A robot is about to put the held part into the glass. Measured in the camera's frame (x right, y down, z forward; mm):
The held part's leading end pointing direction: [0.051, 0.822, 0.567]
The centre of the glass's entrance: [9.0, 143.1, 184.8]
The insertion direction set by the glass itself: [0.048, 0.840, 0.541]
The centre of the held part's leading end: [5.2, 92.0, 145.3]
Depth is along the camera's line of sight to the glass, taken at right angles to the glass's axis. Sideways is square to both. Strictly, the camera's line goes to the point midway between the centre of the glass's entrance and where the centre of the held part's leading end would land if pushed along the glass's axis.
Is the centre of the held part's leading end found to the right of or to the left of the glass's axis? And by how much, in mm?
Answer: left, 1 mm
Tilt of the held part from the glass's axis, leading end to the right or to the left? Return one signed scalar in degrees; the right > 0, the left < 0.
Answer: 0
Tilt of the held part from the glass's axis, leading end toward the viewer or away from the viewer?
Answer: away
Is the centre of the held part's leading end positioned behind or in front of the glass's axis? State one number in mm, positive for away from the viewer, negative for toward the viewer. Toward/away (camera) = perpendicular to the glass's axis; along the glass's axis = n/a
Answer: -6
